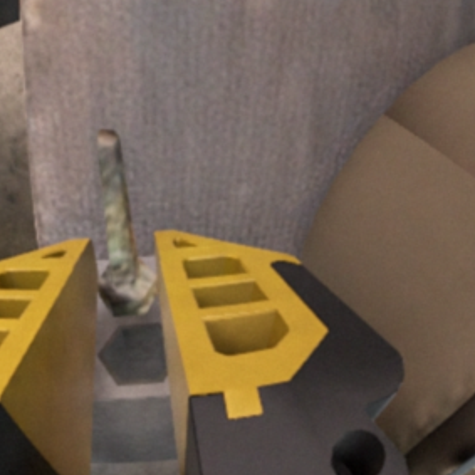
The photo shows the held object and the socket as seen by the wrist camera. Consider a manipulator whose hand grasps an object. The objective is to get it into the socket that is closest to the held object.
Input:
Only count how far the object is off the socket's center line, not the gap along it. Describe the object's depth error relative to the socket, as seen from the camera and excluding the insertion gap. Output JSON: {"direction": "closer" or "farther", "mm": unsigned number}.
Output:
{"direction": "farther", "mm": 7.1}
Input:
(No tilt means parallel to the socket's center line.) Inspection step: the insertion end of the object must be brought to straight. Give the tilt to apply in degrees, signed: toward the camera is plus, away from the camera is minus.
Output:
6°
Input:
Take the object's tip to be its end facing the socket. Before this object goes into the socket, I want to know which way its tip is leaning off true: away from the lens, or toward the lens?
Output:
Away from the lens
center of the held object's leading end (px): (128, 294)
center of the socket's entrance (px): (139, 352)
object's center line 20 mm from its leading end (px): (117, 238)
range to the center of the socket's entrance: 11.0 cm
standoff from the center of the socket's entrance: 15.8 mm
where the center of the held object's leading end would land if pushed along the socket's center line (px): (135, 333)
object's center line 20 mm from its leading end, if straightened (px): (118, 232)
